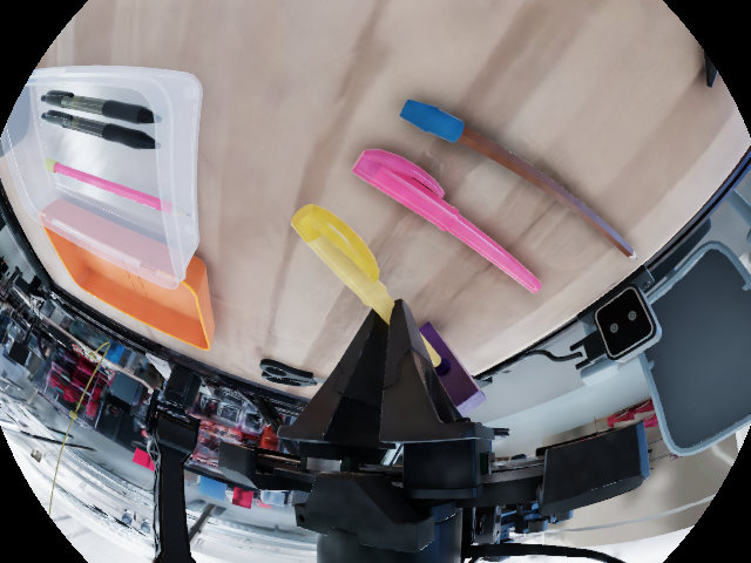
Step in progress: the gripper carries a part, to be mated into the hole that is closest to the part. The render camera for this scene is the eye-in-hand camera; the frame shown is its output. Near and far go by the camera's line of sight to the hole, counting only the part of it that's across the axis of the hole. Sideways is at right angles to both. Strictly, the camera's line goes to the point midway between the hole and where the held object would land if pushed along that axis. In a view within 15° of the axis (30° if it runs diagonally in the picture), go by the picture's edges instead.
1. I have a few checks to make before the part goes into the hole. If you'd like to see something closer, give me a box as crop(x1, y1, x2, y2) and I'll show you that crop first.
crop(360, 300, 480, 420)
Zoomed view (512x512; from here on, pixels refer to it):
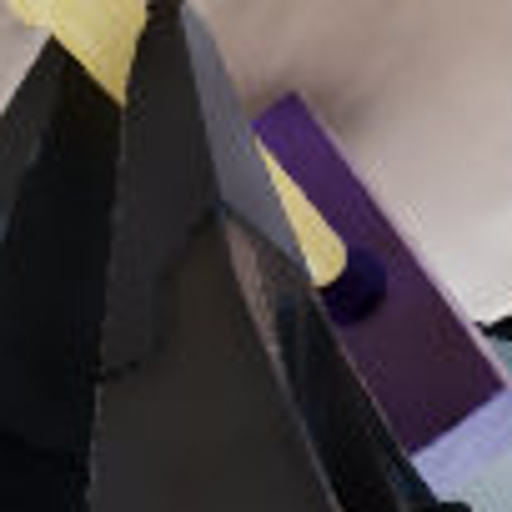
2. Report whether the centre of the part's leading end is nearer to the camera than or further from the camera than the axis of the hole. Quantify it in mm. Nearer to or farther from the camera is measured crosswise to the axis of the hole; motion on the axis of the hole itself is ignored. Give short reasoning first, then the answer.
Leading end at [321, 262], hole at [347, 286]
Gap along the axis ≈ 6.2 mm
Pushed straight in, it lands at [337, 276]
Its miss has a component of 14.8 px further from the camera
Scale that way ≈ 5.08 px/mm
Offset = 14.8 / 5.08 = 2.9 mm
Answer: further, 2.9 mm
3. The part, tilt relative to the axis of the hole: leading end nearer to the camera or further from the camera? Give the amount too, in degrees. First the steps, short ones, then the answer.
Leading end at [321, 262]
50 mm back along its center line: [190, 119]
If it were straight, that would be at [159, 118]
The difference has a component of 22.8 px nearer to the camera
At about 5.63 px/mm, that's 22.8 / 5.63 = 4.0 mm
Its back end leans asin(4.0 / 50) = 5° that way, so its leading end points further from the camera
Answer: further, 5 degrees
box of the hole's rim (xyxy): [309, 247, 386, 326]
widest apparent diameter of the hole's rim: 86 px
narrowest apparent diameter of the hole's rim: 71 px
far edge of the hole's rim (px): [321, 263]
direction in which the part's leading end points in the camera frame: [0.50, 0.58, 0.64]
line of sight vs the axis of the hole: 32 degrees
